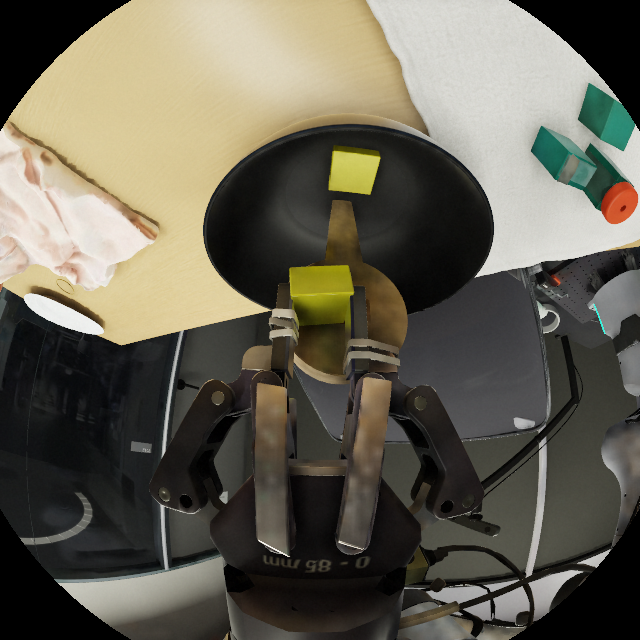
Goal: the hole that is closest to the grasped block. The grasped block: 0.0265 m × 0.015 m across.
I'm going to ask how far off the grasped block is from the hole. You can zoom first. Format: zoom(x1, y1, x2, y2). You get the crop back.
zoom(240, 230, 410, 400)
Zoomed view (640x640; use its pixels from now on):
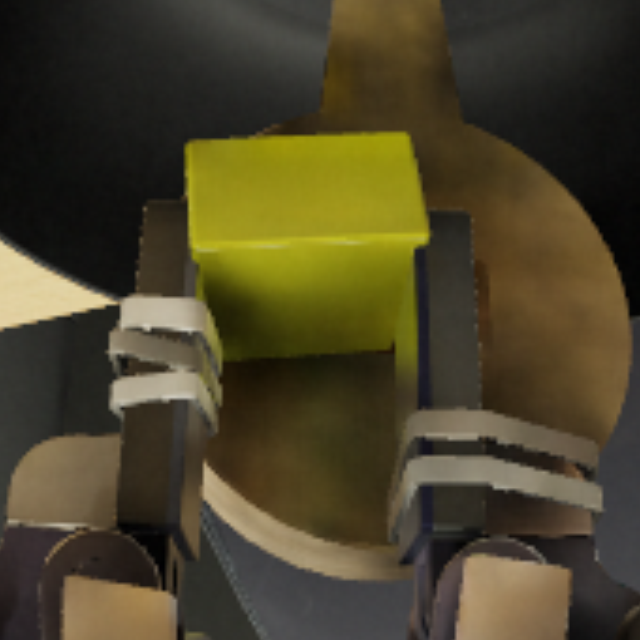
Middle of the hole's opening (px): [398, 303]
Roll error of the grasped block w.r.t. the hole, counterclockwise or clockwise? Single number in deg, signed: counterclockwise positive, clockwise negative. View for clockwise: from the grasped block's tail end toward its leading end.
7
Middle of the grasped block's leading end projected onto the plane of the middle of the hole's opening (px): [289, 315]
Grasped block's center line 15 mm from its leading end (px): [297, 252]
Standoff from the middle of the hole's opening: 2.0 mm
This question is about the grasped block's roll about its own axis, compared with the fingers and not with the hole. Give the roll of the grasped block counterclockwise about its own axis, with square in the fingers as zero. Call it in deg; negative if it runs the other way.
7
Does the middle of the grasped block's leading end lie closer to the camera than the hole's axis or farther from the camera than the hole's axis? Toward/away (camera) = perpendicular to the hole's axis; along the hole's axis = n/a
Closer
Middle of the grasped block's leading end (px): [290, 308]
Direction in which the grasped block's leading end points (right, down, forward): [-0.07, 0.44, 0.90]
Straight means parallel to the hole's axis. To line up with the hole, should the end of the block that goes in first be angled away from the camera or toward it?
away
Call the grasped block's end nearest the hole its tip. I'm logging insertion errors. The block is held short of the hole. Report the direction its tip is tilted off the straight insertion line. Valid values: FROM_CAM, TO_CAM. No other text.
TO_CAM
